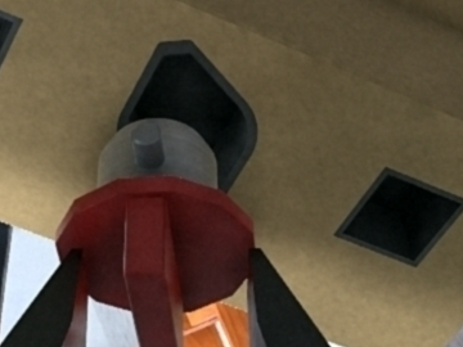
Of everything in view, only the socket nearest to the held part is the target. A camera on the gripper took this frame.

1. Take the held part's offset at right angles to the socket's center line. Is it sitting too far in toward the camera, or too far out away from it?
Too far in toward the camera
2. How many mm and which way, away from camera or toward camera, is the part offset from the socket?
2 mm toward the camera.
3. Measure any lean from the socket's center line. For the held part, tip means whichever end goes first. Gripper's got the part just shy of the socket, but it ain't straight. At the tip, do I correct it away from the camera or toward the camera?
Away
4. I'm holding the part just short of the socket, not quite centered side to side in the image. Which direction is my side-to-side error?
Leftward.
